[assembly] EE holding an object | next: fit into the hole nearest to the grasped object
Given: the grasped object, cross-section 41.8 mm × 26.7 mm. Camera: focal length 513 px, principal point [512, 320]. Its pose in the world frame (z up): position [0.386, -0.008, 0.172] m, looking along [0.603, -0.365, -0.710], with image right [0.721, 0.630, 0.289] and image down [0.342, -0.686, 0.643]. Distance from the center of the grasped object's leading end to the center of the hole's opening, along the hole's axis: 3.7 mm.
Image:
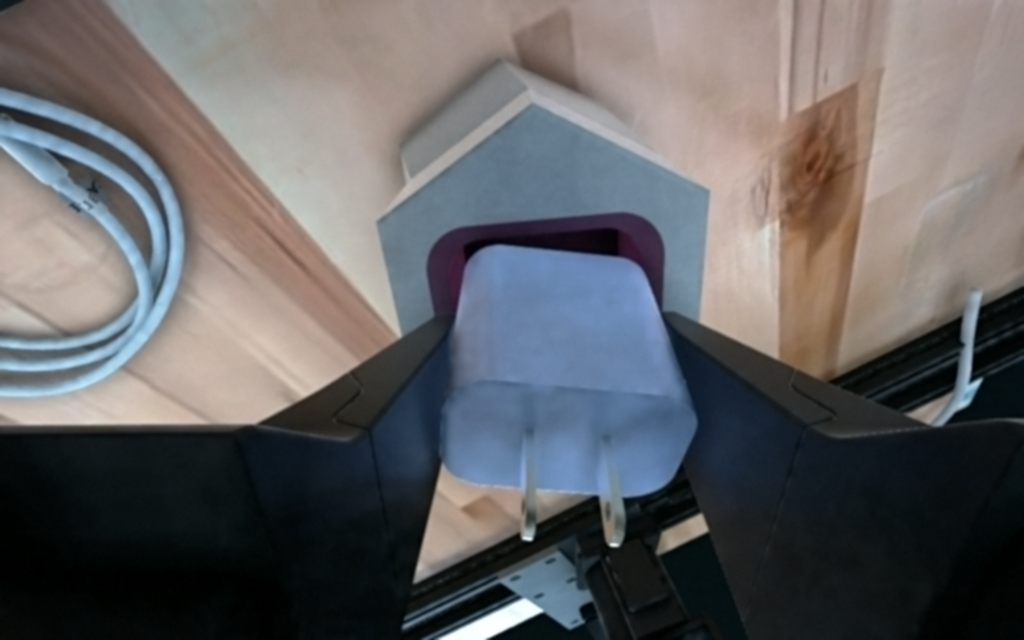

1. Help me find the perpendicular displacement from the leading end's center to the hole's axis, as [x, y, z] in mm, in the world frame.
[-0.6, -0.9, -0.3]

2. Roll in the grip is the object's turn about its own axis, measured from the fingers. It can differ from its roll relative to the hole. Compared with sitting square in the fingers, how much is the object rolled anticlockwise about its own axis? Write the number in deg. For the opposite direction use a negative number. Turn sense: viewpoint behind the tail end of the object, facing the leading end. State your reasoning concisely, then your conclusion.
Across its leading end, its midline runs from [463, 291] to [639, 309]
Square in the fingers, that would run from [463, 301] to [641, 300]
So it's rolled about 7° clockwise
Final answer: -7

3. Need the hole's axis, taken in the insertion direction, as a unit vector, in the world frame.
[0.38, 0.00, -0.92]

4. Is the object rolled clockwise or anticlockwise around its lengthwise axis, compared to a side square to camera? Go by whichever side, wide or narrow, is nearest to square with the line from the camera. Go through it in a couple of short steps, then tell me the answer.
Across its leading end, its midline runs from [463, 291] to [639, 309]
Square to the camera, that would run from [464, 308] to [642, 292]
So it's rolled about 13° clockwise
Final answer: Clockwise

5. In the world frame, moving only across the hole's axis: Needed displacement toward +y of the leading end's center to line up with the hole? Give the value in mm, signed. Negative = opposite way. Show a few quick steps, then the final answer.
Move to the right ≈ -1.1 mm, along [0.62, 0.74, 0.26]
Move away from the viewer ≈ 0.1 mm, along [0.68, -0.67, 0.28]
y: -1.1 × 0.74 + 0.1 × -0.67 = -0.9 mm
Final answer: -0.9

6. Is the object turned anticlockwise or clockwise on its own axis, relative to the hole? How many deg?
Clockwise, 12°

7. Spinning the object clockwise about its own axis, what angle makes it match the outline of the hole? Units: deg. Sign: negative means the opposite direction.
-12

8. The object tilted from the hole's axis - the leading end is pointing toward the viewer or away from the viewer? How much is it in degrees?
Toward, 9°

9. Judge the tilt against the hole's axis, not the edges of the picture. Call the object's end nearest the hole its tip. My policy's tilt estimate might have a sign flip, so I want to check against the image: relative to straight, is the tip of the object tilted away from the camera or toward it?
The tip is tilted toward the camera.

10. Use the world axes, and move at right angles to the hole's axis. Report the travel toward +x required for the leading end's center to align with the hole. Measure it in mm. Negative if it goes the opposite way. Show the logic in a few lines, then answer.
Move to the right ≈ -1.1 mm, along [0.62, 0.74, 0.26]
Move away from the viewer ≈ 0.1 mm, along [0.68, -0.67, 0.28]
x: -1.1 × 0.62 + 0.1 × 0.68 = -0.6 mm
Final answer: -0.6

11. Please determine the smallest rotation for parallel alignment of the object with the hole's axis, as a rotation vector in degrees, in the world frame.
[-7, -5, -3]

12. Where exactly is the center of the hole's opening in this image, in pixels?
[546, 294]

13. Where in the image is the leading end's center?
[552, 300]

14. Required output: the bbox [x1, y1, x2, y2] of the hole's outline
[448, 228, 642, 353]

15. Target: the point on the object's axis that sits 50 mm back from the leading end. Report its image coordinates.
[568, 481]

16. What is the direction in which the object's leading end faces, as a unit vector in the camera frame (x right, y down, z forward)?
[0.01, -0.60, 0.80]

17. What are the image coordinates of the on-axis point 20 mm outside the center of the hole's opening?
[551, 335]

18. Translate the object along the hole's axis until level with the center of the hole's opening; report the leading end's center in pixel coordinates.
[551, 293]

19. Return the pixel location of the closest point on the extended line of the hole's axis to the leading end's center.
[547, 301]

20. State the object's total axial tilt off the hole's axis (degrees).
9°

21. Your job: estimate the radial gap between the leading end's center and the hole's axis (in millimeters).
1.1 mm
